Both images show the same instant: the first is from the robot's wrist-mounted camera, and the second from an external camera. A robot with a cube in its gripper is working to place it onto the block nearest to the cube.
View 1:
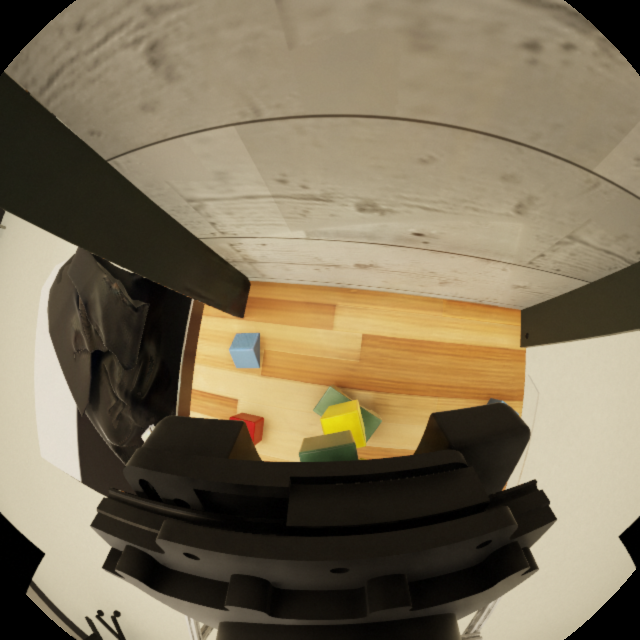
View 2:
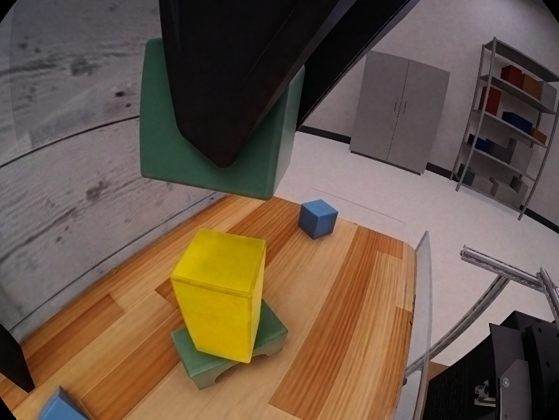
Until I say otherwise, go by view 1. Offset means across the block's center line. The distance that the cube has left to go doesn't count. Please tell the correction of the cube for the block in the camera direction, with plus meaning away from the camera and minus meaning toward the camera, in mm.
-7 mm
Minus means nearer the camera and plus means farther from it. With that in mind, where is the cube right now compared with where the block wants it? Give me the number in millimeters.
+7 mm
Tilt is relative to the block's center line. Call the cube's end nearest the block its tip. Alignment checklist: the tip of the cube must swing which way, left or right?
right
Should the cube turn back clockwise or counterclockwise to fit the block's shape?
counterclockwise
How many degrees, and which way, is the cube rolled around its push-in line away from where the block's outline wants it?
3° clockwise.
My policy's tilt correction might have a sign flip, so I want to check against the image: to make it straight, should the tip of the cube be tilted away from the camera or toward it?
The tip should be tilted toward the camera.
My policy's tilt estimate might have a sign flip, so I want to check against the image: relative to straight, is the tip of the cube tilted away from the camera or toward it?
The tip is tilted away from the camera.
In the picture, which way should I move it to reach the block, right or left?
right
